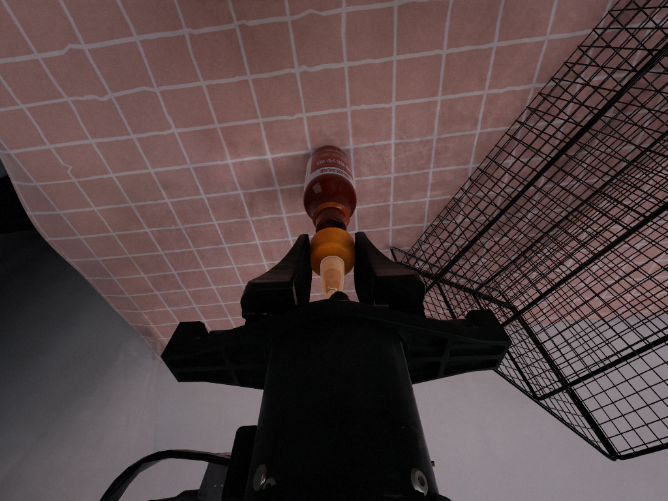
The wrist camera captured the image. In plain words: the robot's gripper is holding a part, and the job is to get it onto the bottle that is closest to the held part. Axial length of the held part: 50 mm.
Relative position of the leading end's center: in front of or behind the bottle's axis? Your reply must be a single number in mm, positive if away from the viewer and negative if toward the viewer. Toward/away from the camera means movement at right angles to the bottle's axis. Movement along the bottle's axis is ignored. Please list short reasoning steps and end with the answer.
Leading end at [332, 246], bottle at [331, 230]
Gap along the axis ≈ 24.4 mm
Pushed straight on, it lands at [331, 227]
Its miss has a component of 3.0 px toward the viewer
Scale that way ≈ 1.07 px/mm
Offset = 3.0 / 1.07 = 2.8 mm
So: -2.8
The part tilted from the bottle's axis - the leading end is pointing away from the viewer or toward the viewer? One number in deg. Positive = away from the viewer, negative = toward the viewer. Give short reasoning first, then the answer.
If it were straight, the part would be seen about 37° from end-on
It's seen about 34° from end-on
Its rear end leans 37 - 34 = 3° toward the viewer, so its leading end points away from the viewer
So: +3
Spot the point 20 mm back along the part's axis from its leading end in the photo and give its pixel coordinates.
[332, 263]
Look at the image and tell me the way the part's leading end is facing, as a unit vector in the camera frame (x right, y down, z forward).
[-0.03, -0.57, 0.82]
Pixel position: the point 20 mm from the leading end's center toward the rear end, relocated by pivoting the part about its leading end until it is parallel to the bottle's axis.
[332, 264]
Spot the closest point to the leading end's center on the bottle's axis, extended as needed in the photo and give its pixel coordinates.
[331, 249]
